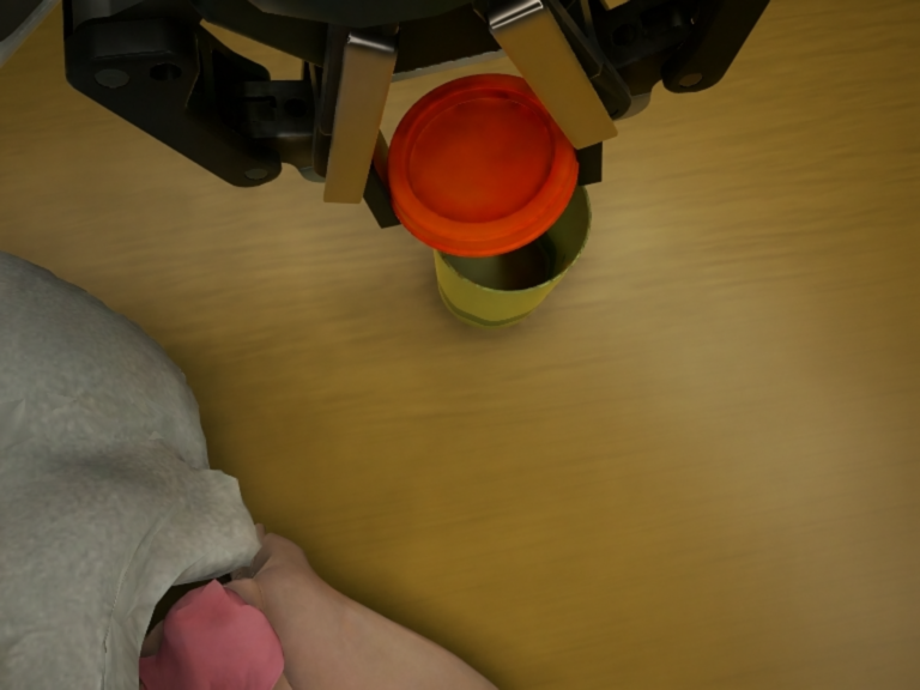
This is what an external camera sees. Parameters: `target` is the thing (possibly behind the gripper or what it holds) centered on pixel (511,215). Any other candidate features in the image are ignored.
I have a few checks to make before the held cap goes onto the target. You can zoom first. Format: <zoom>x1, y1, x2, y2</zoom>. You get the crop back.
<zoom>290, 0, 690, 400</zoom>
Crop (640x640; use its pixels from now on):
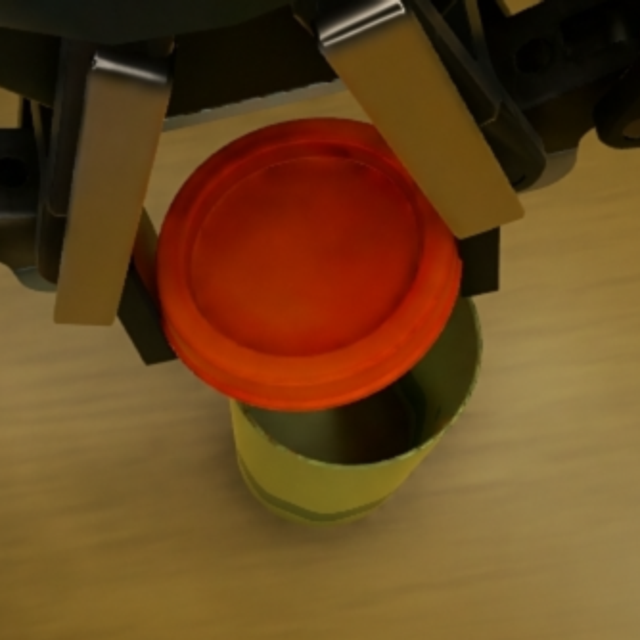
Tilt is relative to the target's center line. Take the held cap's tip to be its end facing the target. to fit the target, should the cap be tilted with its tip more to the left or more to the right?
left
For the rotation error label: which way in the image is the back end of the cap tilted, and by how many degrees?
Left, 7°
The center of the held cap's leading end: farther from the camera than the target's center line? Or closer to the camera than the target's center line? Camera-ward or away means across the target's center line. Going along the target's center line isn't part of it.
farther
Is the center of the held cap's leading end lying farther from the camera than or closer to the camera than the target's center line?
farther
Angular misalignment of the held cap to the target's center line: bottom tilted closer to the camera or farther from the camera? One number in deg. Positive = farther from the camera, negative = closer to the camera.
-4
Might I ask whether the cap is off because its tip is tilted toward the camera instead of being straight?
Yes
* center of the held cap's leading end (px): (309, 268)
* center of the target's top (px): (353, 344)
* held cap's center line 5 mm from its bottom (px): (305, 252)
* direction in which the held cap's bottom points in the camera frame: [0.14, 0.35, 0.93]
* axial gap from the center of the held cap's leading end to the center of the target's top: 11.5 mm
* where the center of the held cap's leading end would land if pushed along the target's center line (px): (308, 299)
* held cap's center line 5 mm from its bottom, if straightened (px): (309, 254)
